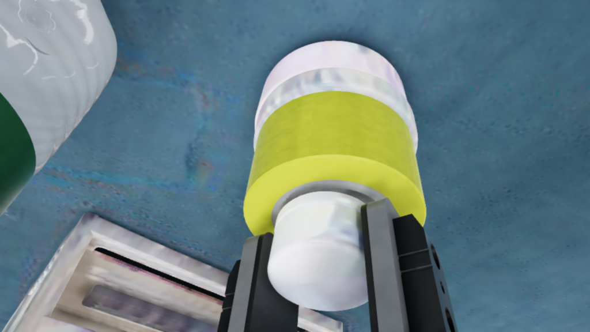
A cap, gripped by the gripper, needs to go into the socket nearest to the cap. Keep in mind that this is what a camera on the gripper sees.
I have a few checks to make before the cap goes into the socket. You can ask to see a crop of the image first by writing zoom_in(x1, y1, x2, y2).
zoom_in(220, 110, 420, 310)
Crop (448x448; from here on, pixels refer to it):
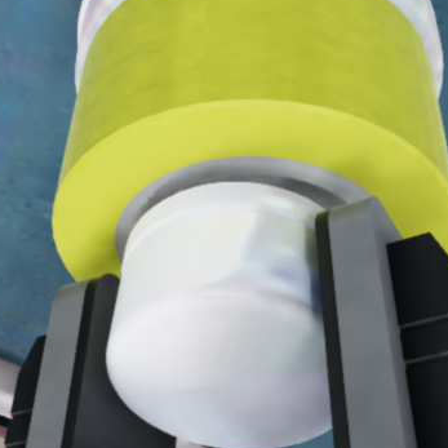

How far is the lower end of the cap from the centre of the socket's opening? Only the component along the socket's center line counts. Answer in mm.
5.4 mm

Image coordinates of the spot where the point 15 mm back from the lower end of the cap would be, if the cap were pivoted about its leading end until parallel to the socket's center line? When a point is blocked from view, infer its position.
[237, 362]

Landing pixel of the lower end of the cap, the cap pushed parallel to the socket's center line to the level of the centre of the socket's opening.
[240, 228]

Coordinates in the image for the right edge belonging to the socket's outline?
[368, 251]

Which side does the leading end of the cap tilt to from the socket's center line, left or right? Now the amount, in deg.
Right, 1.4°

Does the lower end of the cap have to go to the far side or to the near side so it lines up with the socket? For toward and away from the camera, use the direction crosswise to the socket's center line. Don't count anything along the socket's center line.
Far side

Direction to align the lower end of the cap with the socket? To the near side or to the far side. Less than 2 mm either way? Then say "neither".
Far side

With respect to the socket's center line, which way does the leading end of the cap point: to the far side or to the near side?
Far side

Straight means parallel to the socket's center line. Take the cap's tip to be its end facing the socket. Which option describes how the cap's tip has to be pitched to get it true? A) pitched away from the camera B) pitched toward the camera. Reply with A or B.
B

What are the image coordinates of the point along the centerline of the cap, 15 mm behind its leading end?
[234, 355]
